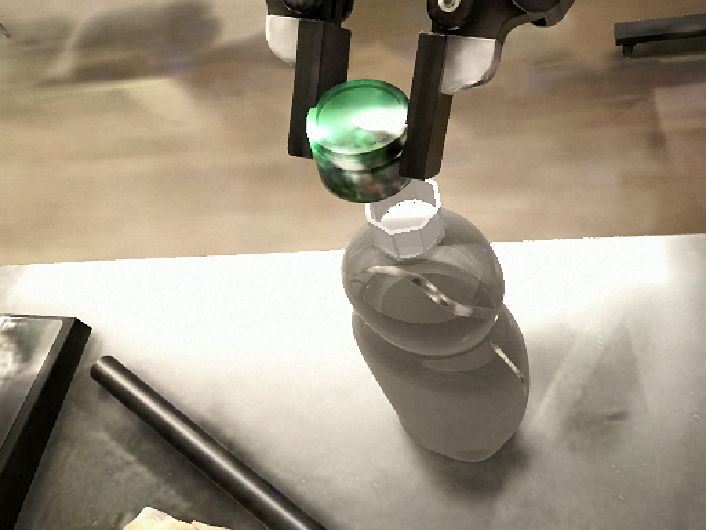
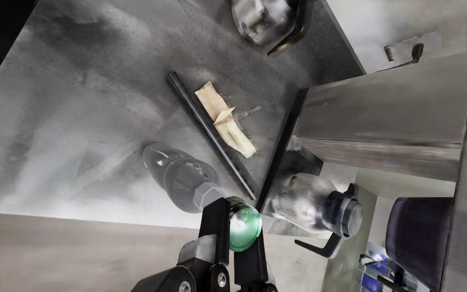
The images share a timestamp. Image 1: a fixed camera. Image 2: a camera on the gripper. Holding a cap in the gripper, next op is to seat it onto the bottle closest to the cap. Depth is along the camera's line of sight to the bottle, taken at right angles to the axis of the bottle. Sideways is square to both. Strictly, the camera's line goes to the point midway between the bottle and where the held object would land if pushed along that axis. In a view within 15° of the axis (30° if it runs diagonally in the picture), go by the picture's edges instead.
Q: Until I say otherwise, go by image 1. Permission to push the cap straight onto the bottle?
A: Not yet. Swing the cap's rear end 5° left, pivoting on its leading end. Move the cap 7 mm right and 6 mm toward the camera. Then slide it straight on.
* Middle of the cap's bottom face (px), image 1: (367, 163)
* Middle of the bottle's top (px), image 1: (401, 201)
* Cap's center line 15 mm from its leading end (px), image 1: (361, 127)
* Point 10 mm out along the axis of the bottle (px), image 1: (396, 181)
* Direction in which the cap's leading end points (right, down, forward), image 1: [0.14, 0.54, 0.83]
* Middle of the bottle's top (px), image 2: (214, 201)
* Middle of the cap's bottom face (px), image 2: (230, 215)
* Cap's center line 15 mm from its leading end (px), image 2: (240, 225)
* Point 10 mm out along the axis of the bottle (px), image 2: (220, 206)
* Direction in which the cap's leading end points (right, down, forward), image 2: [-0.47, -0.09, 0.88]
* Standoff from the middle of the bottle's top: 14 mm
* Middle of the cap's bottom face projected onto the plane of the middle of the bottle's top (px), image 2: (221, 208)
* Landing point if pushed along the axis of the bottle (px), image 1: (376, 192)
